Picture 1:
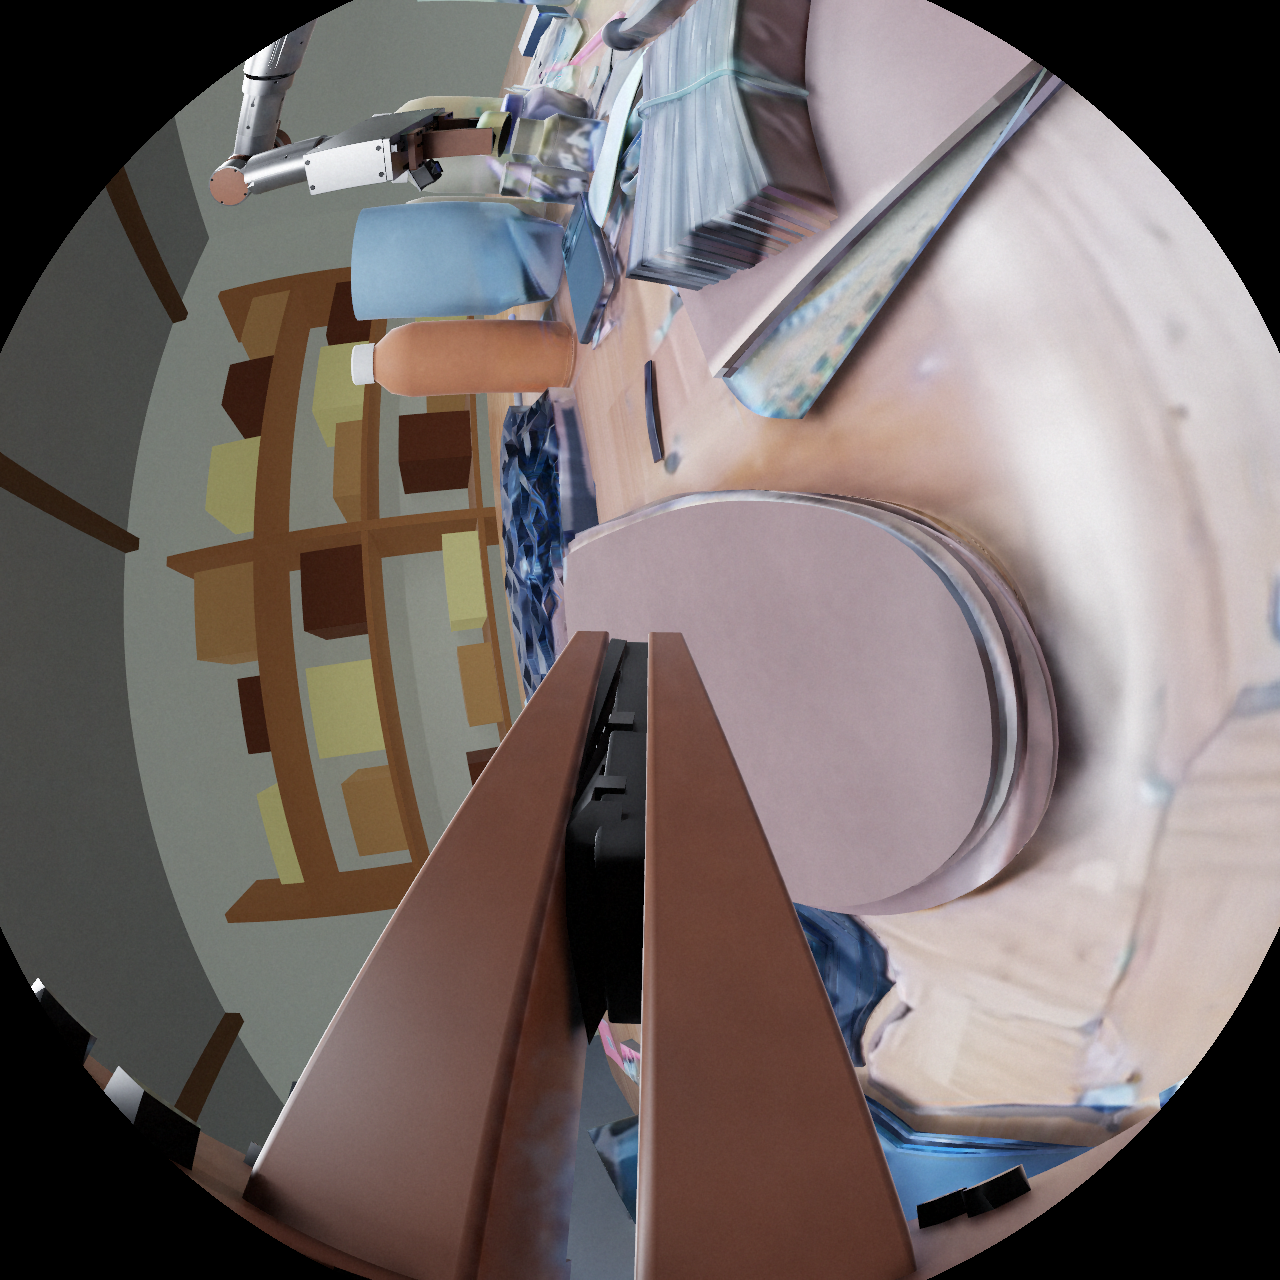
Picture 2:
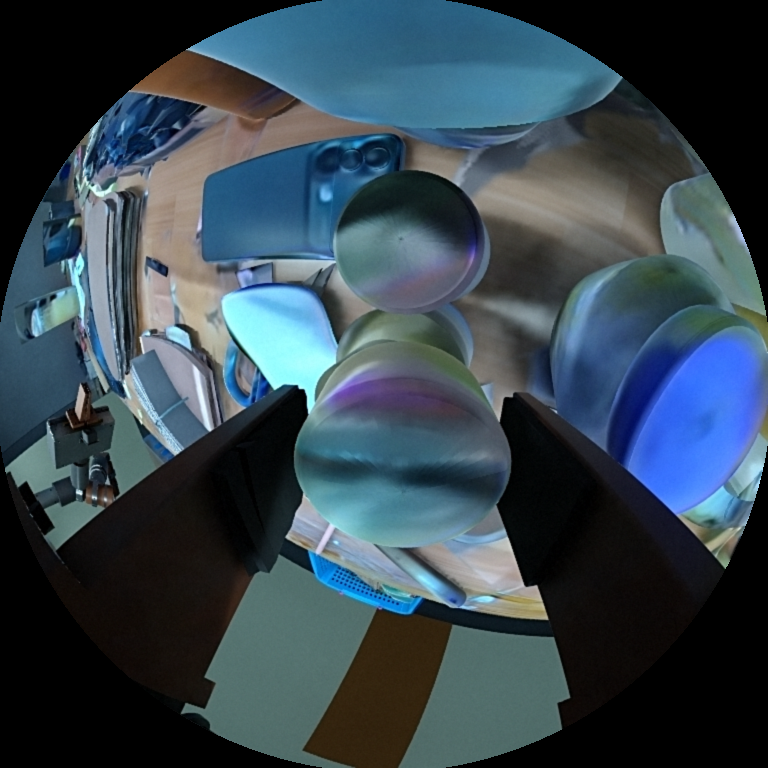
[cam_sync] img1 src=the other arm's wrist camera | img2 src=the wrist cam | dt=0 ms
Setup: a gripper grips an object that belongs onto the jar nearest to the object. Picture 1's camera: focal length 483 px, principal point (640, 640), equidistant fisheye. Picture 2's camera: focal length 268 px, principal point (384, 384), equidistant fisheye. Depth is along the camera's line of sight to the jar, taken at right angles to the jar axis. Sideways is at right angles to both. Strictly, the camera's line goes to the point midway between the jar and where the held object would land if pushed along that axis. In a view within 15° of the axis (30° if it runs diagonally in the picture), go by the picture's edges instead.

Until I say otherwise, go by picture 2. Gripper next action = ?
Swing the object's rear end 12.8° left and 8.9° farther from the camera, pivoting on its leading end. Shift the object 10.8 mm left and 9.1 mm farther from the camera. Then slide it straight on.
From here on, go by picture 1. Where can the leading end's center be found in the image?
(504, 134)
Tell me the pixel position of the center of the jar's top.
(514, 135)
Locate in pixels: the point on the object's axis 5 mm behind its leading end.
(499, 134)
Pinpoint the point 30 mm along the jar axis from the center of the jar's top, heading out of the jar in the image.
(480, 133)
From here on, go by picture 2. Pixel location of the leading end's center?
(403, 429)
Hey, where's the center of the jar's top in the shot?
(367, 416)
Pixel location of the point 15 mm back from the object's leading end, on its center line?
(402, 467)
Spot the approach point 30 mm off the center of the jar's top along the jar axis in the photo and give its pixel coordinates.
(317, 483)
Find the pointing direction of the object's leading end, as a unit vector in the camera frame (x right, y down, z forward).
[0.08, -0.41, 0.91]
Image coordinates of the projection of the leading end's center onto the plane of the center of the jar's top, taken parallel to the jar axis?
(410, 415)
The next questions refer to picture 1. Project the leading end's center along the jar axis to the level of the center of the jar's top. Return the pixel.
(512, 135)
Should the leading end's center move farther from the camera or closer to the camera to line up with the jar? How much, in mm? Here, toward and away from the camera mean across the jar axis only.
14.1 mm closer
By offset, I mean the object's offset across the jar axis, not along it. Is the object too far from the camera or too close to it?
Too far from the camera, by 14.1 mm.
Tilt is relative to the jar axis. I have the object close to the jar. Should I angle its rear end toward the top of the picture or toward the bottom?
Bottom
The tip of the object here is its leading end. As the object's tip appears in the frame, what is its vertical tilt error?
Tip tilted down
